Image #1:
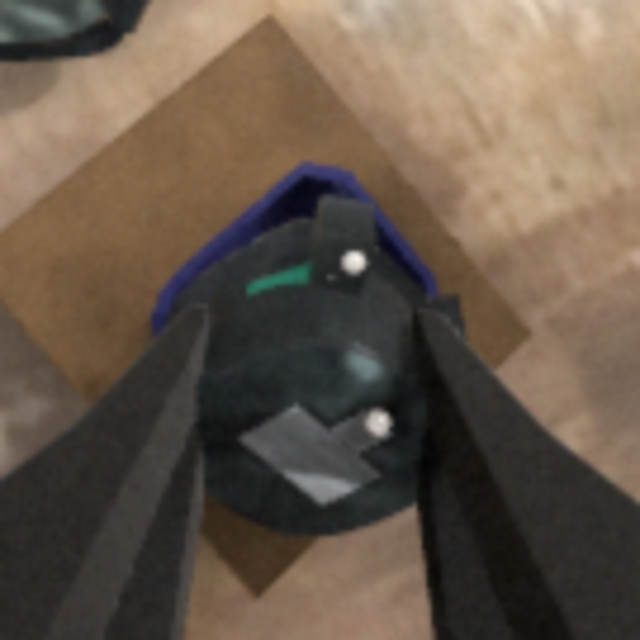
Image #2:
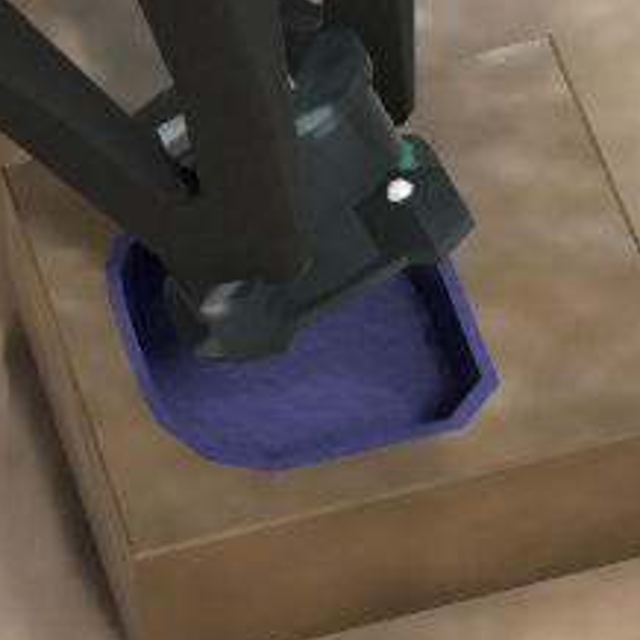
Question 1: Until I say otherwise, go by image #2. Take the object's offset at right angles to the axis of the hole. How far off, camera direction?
1.1 mm too close to the camera.
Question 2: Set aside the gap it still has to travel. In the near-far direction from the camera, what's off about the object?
It's too near the camera.
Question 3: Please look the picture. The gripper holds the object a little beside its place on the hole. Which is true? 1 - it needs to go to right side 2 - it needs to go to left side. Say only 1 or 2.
2
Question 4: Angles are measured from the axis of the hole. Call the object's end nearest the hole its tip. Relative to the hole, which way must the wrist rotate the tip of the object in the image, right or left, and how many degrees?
Left, 26 degrees
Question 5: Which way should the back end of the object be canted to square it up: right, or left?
It should be canted right.
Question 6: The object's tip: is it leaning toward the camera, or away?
toward
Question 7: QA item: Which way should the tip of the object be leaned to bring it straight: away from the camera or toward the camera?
The tip should be leaned 25° away from the camera.
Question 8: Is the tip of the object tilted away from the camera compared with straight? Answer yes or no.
no
